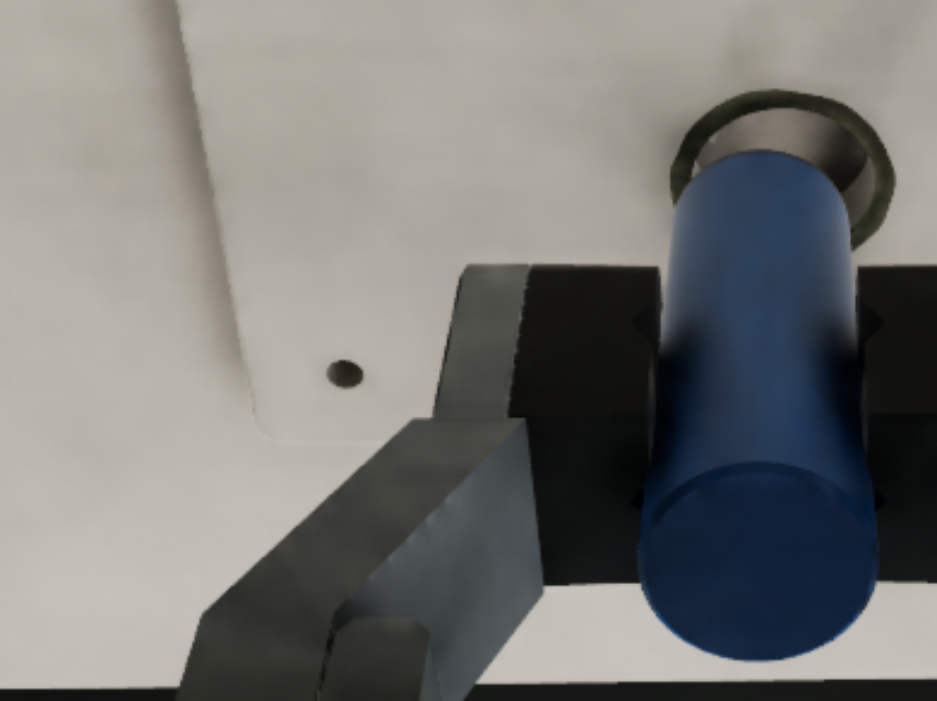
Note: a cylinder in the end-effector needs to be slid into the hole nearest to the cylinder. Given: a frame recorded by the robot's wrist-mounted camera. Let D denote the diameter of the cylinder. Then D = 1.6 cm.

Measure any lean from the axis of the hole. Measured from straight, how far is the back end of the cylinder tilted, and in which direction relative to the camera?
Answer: 10°, toward the camera
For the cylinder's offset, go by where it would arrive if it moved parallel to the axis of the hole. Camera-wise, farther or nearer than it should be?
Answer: Nearer
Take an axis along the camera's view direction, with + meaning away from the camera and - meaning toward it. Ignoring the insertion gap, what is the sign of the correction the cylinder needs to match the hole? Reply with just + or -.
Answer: +
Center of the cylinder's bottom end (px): [760, 227]
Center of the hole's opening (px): [783, 185]
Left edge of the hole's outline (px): [690, 187]
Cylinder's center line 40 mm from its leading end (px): [759, 488]
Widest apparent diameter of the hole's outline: 184 px
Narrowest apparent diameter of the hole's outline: 150 px
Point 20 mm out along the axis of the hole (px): [786, 320]
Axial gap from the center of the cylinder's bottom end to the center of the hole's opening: 11 mm
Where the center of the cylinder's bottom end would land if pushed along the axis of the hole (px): [760, 157]
